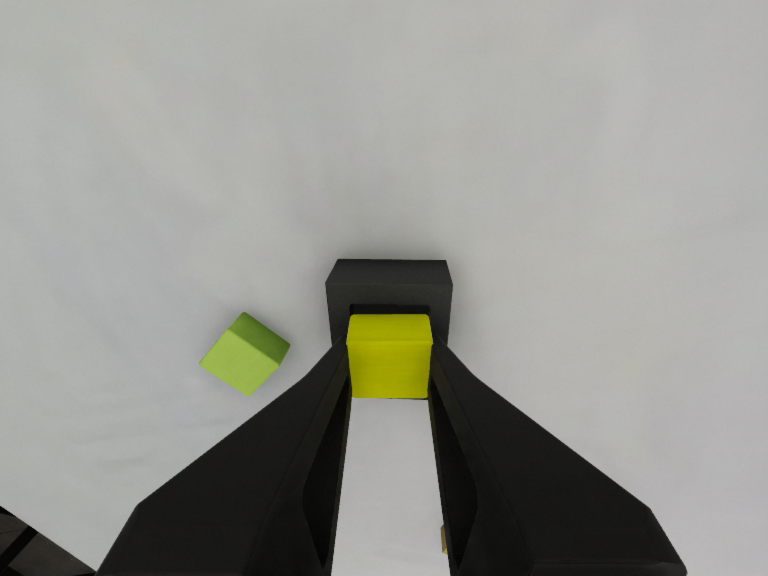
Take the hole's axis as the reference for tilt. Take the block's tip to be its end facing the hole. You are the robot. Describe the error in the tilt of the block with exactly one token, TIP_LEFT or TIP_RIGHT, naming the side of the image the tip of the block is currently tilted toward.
TIP_LEFT
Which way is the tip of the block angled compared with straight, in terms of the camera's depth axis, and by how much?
Toward the camera, 7.2°
